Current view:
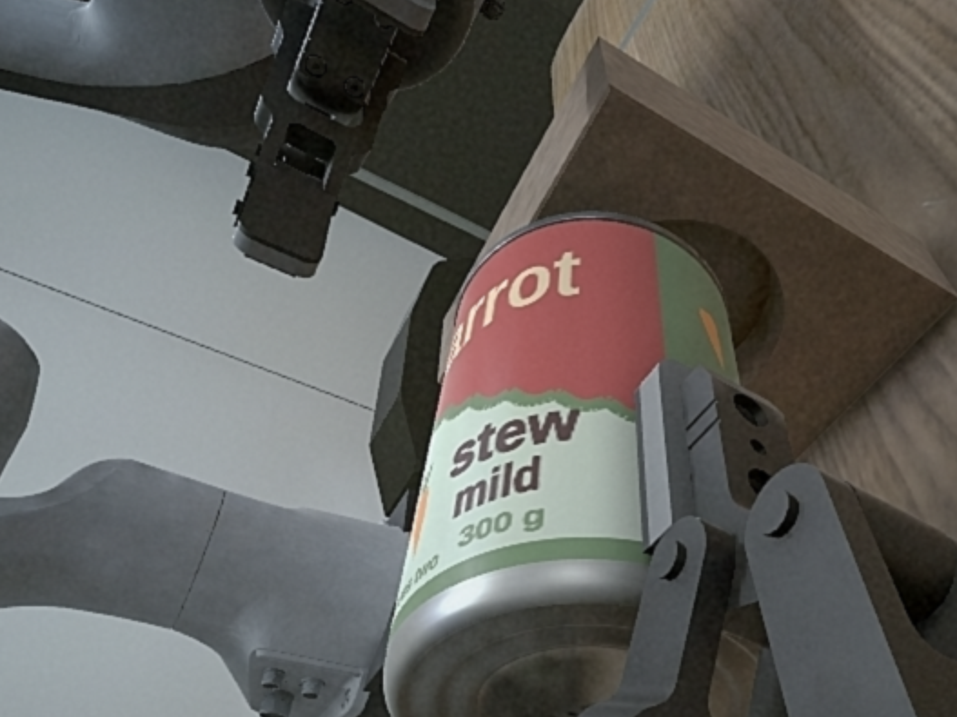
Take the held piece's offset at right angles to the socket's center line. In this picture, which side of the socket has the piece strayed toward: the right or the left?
It has strayed toward the left.
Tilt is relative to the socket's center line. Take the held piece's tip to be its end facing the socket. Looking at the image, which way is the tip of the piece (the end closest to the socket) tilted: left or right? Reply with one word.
right
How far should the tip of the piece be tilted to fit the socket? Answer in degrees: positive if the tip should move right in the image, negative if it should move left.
-4°
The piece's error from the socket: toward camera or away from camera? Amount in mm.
Toward camera, 23.9 mm.
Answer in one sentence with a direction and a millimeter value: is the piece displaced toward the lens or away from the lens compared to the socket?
It is displaced 23.9 mm toward the lens.
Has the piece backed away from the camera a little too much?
No
